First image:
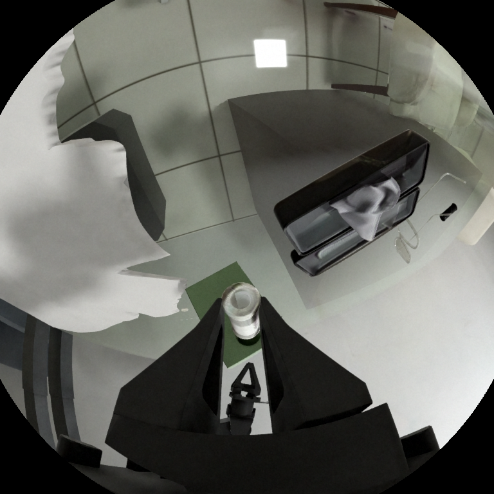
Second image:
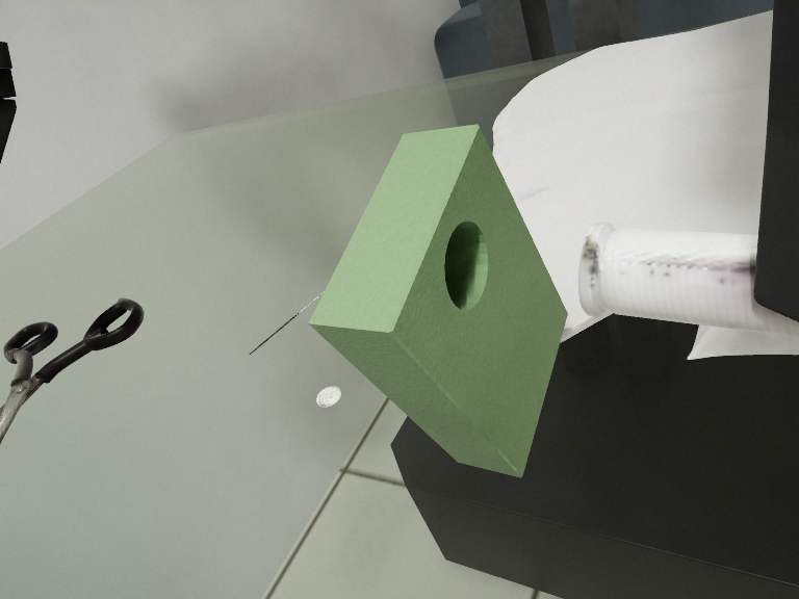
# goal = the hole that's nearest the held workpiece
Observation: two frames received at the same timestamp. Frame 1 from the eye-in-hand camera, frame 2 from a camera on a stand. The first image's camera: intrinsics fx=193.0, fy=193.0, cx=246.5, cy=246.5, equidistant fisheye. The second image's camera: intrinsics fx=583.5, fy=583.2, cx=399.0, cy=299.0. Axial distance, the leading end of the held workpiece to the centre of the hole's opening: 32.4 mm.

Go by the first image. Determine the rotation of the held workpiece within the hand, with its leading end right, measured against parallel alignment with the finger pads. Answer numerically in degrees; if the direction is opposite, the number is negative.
4
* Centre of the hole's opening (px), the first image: [247, 333]
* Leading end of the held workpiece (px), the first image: [246, 326]
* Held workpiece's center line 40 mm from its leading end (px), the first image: [241, 306]
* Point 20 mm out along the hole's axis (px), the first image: [246, 329]
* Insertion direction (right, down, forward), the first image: [0.06, 0.60, 0.80]
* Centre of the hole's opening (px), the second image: [467, 265]
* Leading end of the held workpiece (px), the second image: [591, 269]
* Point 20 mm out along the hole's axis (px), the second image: [540, 267]
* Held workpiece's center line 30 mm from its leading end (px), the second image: [742, 280]
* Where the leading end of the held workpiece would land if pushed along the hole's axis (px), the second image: [466, 265]
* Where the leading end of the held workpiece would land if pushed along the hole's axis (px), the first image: [248, 333]
